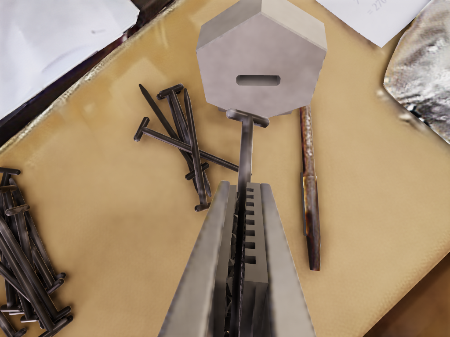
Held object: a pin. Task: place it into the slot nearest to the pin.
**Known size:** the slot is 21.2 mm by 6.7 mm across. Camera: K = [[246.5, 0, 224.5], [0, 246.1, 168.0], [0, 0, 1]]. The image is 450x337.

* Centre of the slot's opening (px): (258, 80)
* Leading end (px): (248, 113)
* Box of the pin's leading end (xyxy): [225, 105, 270, 122]
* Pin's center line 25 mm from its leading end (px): (245, 163)
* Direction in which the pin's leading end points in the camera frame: [0.09, -0.88, 0.46]
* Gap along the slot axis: 21 mm
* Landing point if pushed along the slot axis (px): (250, 80)
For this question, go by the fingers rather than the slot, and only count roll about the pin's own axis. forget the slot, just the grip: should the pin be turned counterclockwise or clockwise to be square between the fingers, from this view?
counterclockwise
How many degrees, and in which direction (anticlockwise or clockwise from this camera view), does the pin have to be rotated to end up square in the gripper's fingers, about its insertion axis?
18°, anticlockwise
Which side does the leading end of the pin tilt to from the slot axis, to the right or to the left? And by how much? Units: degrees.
1° left
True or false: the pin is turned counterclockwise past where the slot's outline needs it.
False
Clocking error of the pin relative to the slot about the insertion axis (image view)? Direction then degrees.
CW 21 deg
